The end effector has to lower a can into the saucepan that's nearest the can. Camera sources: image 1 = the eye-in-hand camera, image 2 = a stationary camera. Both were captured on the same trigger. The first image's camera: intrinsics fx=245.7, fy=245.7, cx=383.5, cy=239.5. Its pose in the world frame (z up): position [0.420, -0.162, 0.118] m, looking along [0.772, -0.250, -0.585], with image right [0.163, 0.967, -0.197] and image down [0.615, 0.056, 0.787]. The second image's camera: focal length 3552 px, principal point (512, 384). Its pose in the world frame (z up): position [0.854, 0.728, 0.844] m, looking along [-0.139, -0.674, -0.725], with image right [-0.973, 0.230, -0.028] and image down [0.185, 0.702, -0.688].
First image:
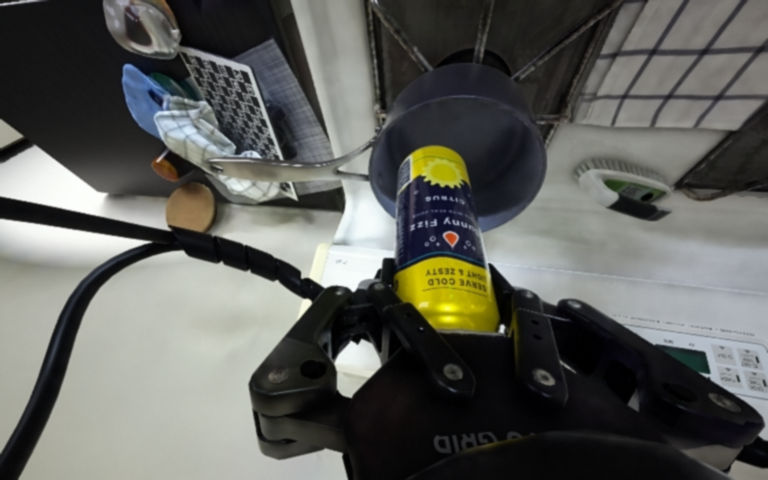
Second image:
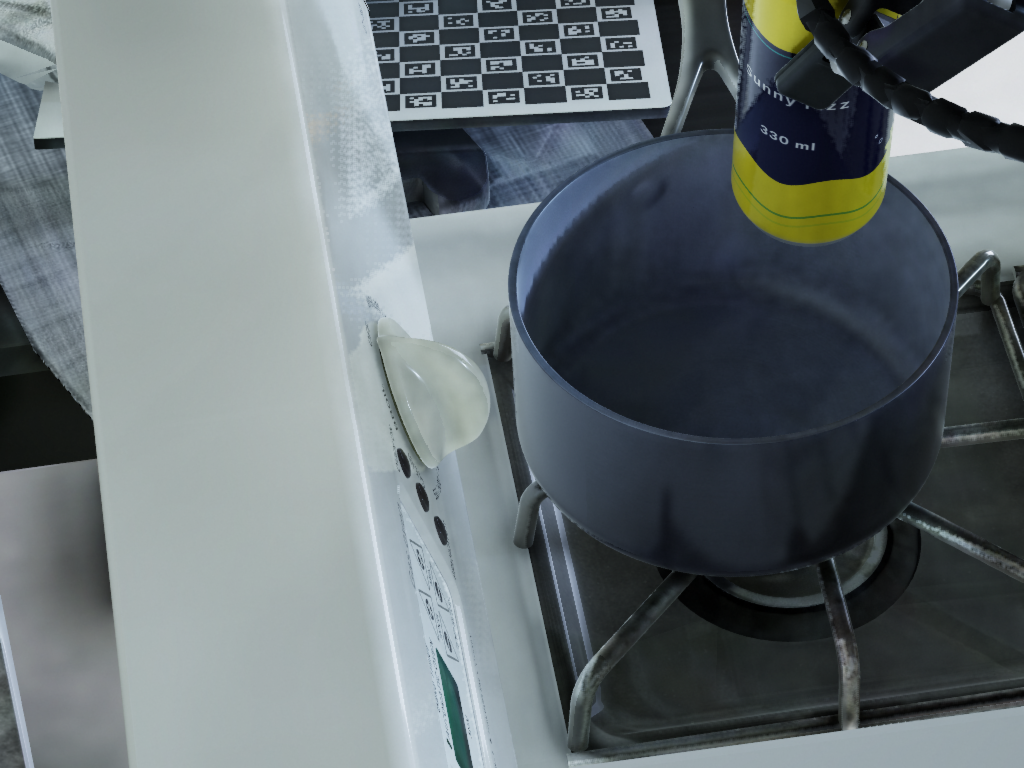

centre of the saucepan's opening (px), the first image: (448, 184)
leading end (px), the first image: (430, 170)
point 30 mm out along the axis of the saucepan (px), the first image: (447, 205)
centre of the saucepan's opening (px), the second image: (732, 279)
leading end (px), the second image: (807, 195)
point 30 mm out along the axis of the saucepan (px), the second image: (734, 221)
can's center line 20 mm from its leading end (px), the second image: (810, 161)
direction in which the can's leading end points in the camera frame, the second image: [0.01, 0.58, 0.81]
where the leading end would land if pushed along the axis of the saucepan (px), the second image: (805, 235)
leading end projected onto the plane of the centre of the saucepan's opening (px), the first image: (432, 156)

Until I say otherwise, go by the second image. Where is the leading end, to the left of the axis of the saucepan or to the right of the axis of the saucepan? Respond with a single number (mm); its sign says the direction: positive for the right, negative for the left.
+26.3

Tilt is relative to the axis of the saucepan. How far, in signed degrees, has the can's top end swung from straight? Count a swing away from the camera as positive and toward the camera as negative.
-8°

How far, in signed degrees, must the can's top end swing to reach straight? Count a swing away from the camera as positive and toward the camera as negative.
+8°

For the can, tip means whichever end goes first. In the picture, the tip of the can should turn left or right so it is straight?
right

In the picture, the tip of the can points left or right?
left

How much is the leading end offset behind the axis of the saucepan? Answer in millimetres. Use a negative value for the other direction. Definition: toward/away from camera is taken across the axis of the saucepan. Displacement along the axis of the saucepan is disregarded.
+24.6

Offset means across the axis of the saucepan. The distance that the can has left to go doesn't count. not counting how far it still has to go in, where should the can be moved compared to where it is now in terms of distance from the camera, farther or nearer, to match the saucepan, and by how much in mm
nearer, 24.6 mm
